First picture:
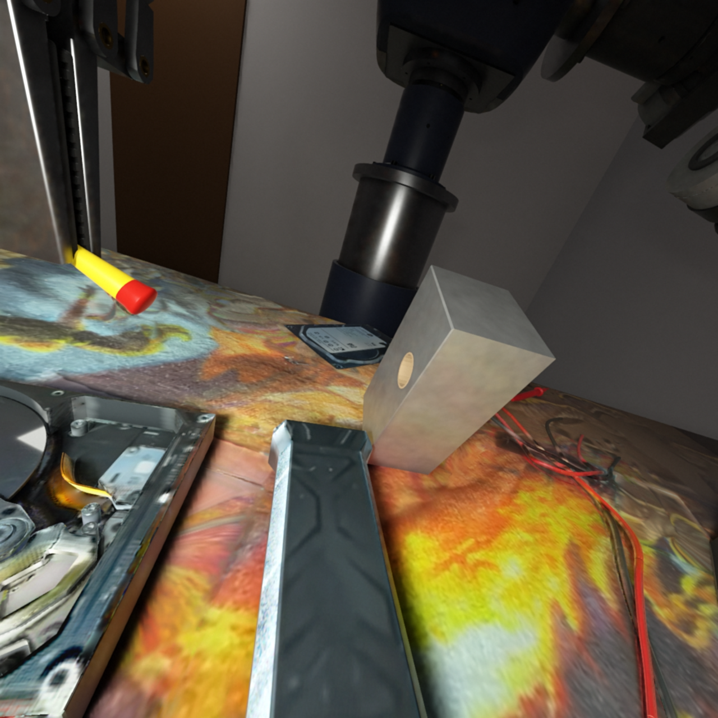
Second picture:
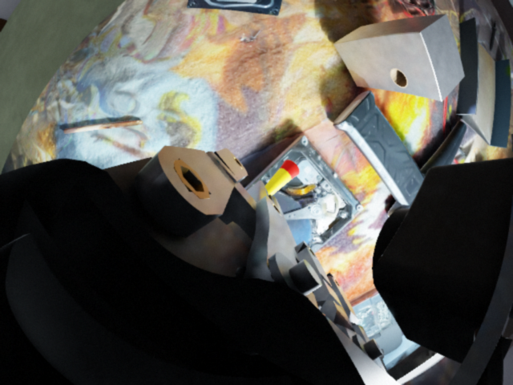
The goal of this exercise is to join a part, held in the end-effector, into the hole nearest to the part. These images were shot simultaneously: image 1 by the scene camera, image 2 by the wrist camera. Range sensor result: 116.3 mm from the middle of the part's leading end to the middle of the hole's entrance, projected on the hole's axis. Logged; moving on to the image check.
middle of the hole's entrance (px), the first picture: (405, 370)
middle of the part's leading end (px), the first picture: (148, 304)
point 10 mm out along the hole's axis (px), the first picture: (386, 365)
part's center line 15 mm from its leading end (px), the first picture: (111, 279)
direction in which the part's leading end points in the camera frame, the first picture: [0.72, 0.61, 0.33]
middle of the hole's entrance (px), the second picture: (398, 78)
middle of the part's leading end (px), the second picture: (293, 166)
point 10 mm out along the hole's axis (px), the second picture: (392, 83)
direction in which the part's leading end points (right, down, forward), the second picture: [0.68, -0.66, 0.31]
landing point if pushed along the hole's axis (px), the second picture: (399, 78)
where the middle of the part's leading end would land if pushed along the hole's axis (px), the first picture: (405, 370)
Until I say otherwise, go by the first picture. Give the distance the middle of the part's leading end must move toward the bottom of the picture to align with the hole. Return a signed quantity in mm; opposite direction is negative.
0
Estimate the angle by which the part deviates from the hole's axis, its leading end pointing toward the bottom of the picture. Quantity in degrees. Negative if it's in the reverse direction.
24
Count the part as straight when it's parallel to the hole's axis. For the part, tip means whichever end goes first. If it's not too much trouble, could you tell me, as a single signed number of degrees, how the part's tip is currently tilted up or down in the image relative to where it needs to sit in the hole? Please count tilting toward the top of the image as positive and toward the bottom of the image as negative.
-24°
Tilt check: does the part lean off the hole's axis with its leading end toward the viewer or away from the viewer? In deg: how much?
away, 11°
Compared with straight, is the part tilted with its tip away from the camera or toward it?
It's tilted with its tip away from the camera.
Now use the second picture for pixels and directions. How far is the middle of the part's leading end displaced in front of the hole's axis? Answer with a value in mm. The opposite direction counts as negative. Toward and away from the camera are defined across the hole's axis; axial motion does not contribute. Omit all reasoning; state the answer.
0
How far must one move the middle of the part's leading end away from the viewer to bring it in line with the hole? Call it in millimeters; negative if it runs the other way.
0
